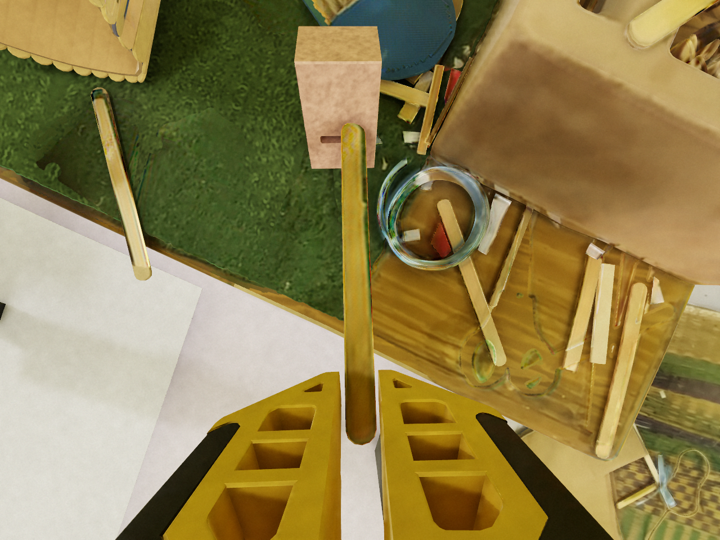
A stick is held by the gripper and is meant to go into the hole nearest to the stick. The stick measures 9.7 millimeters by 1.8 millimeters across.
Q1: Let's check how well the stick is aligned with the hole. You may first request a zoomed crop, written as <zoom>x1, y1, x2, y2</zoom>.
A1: <zoom>260, 50, 420, 210</zoom>
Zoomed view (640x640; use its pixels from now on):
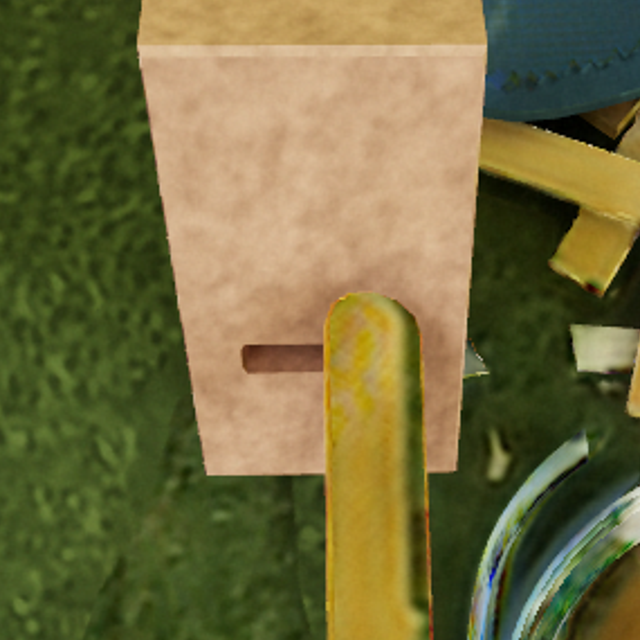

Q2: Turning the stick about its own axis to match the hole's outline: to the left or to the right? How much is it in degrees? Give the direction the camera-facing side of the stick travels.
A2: left, 12°

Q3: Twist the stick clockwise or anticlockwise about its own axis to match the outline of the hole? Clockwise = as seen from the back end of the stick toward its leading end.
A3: anticlockwise

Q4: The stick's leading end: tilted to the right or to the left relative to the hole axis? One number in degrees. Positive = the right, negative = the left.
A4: 0

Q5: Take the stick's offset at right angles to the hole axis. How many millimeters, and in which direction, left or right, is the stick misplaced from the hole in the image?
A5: 7.9 mm, right

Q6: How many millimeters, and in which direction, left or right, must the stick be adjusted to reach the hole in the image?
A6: 7.9 mm, left

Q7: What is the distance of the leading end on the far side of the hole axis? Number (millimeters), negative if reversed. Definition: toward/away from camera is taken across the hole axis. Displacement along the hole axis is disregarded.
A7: -9.3

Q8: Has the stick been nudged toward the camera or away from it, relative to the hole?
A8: Toward it

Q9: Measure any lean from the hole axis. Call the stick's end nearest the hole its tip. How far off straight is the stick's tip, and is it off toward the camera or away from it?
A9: 16°, toward the camera

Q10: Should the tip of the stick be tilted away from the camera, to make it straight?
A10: Yes

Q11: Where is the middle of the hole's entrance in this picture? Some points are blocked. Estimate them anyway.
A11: (295, 358)

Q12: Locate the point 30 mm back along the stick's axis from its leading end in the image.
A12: (379, 575)

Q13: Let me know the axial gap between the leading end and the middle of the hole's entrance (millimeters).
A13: 2.8 mm

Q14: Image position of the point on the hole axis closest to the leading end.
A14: (295, 376)

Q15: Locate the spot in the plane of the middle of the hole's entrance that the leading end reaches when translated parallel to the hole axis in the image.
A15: (371, 277)
